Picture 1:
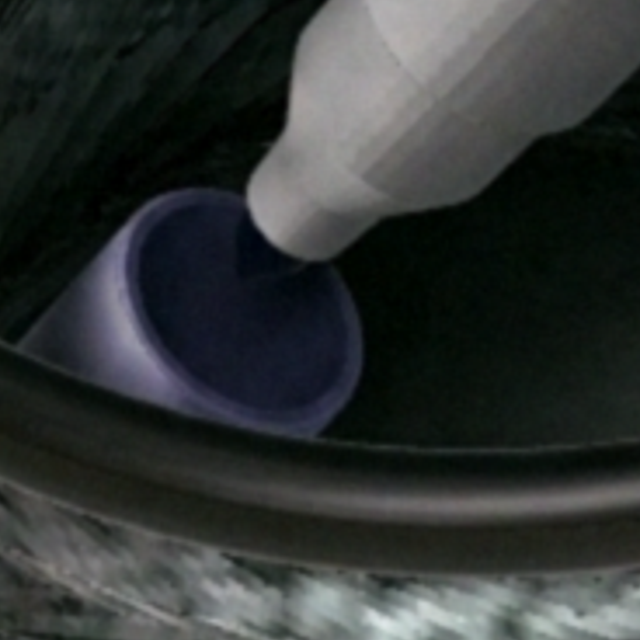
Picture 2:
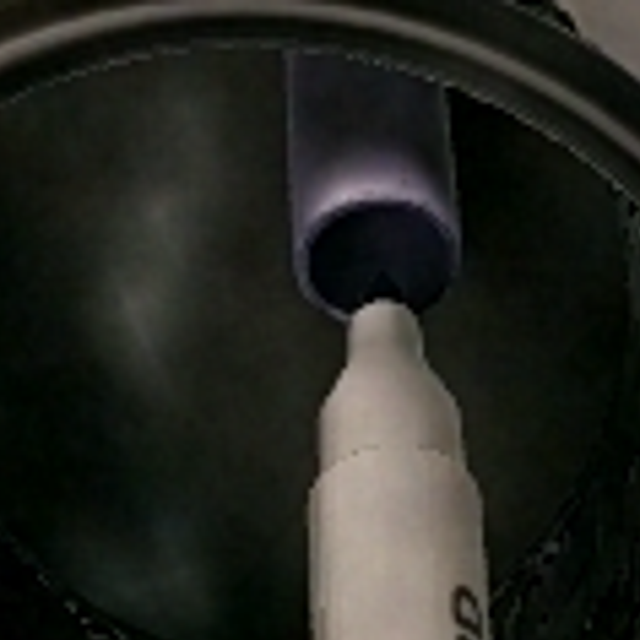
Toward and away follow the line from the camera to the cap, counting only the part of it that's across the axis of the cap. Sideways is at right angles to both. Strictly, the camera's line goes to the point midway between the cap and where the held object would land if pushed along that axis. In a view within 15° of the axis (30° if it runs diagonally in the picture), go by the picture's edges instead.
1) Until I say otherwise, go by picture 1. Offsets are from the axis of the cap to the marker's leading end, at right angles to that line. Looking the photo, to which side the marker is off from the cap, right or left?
Left
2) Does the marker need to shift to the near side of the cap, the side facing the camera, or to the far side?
far
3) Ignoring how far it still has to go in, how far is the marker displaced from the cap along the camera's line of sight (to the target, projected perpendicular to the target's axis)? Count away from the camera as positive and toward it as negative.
-1.2 mm
